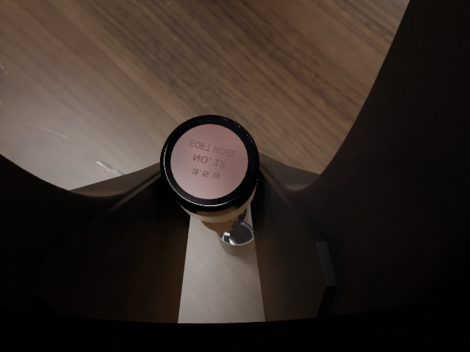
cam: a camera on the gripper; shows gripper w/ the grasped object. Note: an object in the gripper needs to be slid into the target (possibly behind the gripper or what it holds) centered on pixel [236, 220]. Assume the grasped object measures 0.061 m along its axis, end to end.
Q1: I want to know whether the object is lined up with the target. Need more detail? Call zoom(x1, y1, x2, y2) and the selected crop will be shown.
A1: zoom(160, 130, 300, 270)
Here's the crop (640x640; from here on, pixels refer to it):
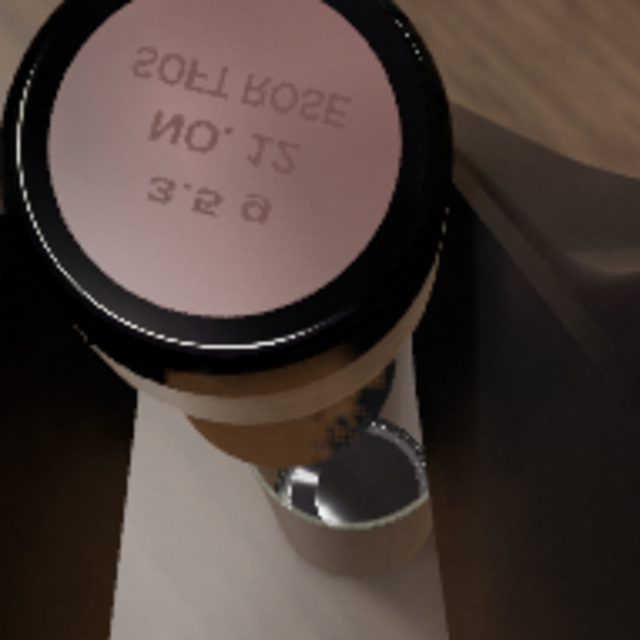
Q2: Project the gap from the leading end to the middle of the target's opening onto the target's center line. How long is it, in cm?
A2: Can't tell exactly when looking along the axis: roughly 1.60 to 3.40 cm. A look from the side would help.
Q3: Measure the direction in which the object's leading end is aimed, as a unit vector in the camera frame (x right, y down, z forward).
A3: [0.01, 0.21, 0.98]
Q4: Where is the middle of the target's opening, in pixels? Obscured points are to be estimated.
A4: (350, 415)
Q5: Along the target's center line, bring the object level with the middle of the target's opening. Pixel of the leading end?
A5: (298, 419)
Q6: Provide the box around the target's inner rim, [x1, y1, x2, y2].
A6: [245, 312, 456, 521]
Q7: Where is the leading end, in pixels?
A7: (282, 355)
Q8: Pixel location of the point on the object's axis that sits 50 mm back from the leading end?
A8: (240, 199)
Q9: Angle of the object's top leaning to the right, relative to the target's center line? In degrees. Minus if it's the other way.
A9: 0
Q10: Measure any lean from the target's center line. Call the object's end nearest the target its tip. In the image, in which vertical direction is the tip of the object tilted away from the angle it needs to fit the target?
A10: Up
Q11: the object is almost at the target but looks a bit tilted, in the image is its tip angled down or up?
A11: its tip is angled up.
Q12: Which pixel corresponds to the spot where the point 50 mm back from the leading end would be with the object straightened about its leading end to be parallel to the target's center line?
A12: (234, 150)
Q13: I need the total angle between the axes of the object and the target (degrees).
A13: 3°
